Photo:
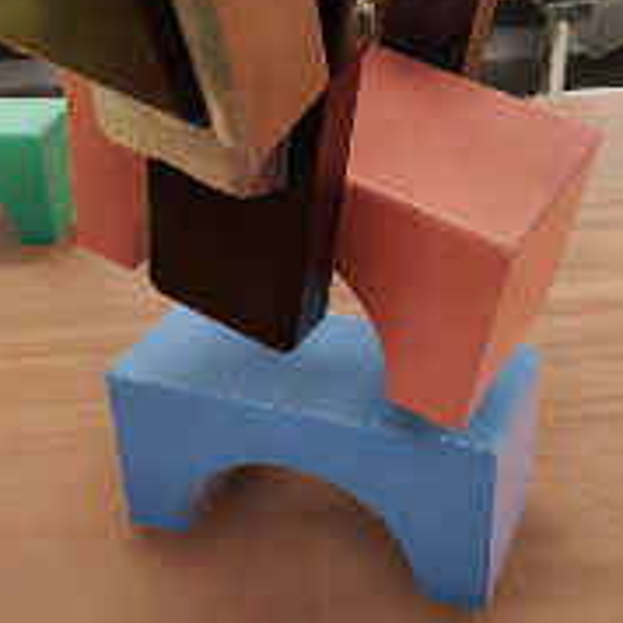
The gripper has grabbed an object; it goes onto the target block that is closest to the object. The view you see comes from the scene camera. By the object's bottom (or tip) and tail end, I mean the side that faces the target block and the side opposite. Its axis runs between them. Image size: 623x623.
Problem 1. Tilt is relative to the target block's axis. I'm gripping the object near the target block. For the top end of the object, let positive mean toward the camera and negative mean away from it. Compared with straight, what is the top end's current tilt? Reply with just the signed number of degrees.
14

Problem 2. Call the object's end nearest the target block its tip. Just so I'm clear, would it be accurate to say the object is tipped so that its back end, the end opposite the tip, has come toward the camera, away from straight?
Yes

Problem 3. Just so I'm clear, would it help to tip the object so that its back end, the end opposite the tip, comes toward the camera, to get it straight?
No

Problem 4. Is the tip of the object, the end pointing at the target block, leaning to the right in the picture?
No

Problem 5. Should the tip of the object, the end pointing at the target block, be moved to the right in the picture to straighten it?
Yes

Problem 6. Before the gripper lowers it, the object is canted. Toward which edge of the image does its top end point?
Right

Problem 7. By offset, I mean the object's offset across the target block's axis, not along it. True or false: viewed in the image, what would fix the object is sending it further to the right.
True

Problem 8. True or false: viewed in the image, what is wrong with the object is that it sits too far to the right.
False

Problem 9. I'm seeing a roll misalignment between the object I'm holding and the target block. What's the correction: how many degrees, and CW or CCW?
8° CCW

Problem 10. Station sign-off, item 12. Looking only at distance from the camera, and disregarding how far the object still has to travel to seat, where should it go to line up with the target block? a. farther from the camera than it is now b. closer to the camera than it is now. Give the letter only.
a

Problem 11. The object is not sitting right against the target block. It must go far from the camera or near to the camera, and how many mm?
Far from the camera, by 3 mm.

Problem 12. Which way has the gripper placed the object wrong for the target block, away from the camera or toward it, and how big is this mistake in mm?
Toward the camera, 3 mm.
